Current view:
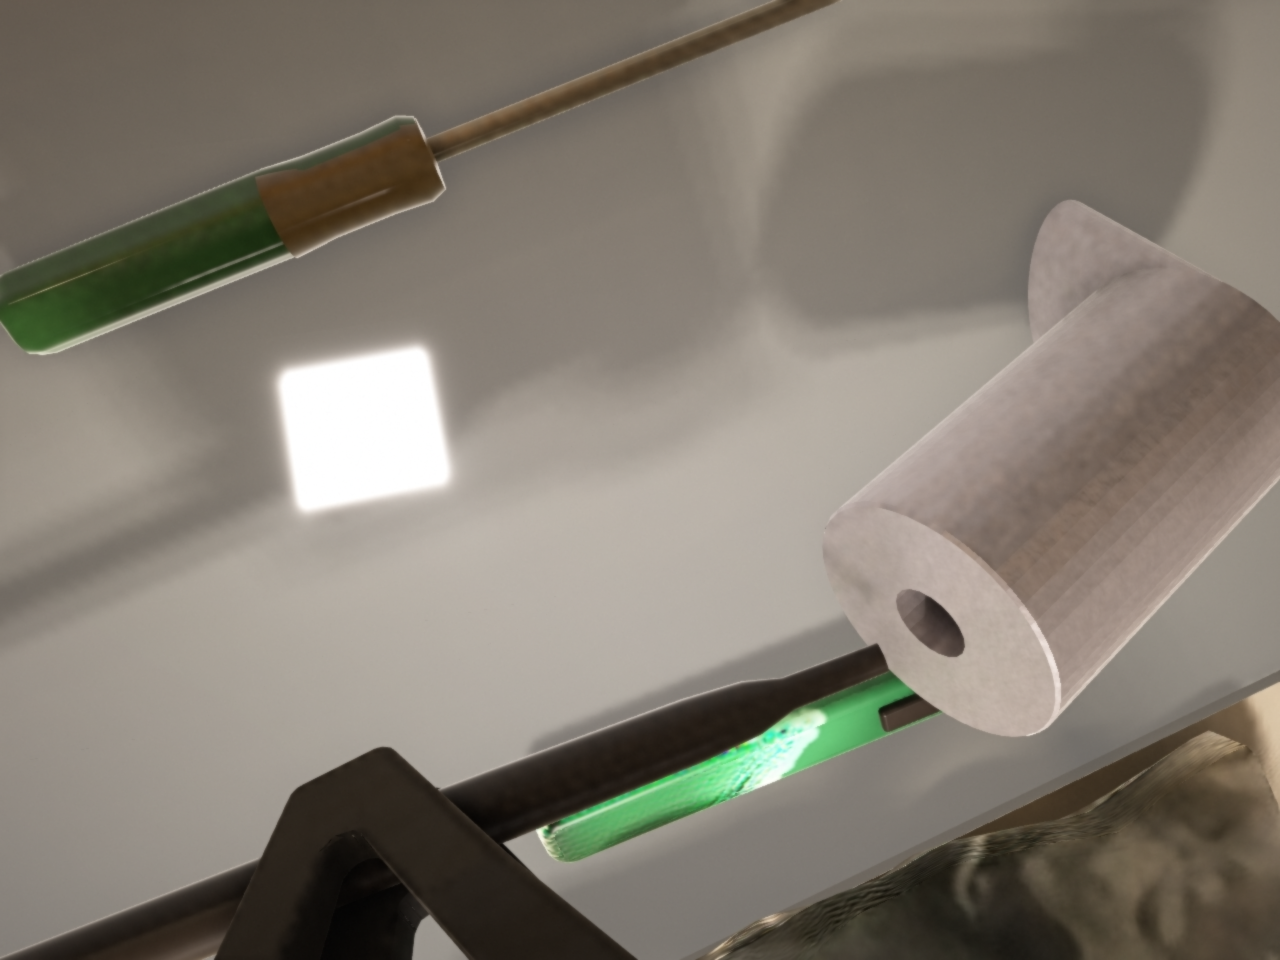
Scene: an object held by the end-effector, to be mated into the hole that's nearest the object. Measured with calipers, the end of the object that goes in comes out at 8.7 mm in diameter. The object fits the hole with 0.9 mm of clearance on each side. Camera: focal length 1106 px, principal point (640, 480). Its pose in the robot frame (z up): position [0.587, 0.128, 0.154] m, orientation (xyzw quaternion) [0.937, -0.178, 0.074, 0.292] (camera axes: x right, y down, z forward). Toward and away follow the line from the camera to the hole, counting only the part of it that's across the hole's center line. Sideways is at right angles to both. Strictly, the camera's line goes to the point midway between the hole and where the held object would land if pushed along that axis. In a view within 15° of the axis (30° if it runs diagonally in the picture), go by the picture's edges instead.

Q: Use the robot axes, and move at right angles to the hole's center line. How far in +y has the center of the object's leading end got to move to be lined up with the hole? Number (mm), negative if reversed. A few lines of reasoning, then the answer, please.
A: Move down in the image ≈ 1.0 mm, along [0.34, -0.58, 0.74]
Move away from the camera ≈ -5.2 mm, along [-0.24, -0.82, -0.53]
y: 1.0 × -0.58 + -5.2 × -0.82 = 3.7 mm
So: 3.7
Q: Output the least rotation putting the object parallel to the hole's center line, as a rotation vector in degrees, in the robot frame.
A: [0, 27, -1]
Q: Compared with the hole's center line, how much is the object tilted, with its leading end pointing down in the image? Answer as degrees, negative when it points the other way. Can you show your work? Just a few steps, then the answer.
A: Leading end at (882, 657)
50 mm back along its center line: (519, 796)
If it were straight, that would be at (587, 935)
The difference has a component of 155.9 px up in the image
At about 8.48 px/mm, that's 155.9 / 8.48 = 18.4 mm
Its tail end leans asin(18.4 / 50) = 22° that way, so its leading end points down in the image
So: 22
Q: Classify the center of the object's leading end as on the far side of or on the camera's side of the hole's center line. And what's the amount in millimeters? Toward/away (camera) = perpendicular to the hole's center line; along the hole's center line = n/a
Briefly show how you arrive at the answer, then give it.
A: Leading end at (882, 657), hole at (929, 623)
Gap along the axis ≈ 5.5 mm
Pushed straight in, it lands at (910, 631)
Its miss has a component of 19.1 px away from the camera
Scale that way ≈ 3.67 px/mm
Offset = 19.1 / 3.67 = 5.2 mm
So: far side, 5.2 mm
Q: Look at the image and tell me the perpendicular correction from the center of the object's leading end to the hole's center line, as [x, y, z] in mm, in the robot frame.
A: [1.6, 3.7, 3.4]
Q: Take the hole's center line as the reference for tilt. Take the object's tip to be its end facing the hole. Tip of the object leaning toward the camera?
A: Yes
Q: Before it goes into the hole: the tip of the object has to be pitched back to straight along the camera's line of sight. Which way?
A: Away from the lens
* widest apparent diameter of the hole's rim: 87 px
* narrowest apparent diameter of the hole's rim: 40 px
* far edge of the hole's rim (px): (915, 636)
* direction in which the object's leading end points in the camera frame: [0.93, -0.36, -0.01]
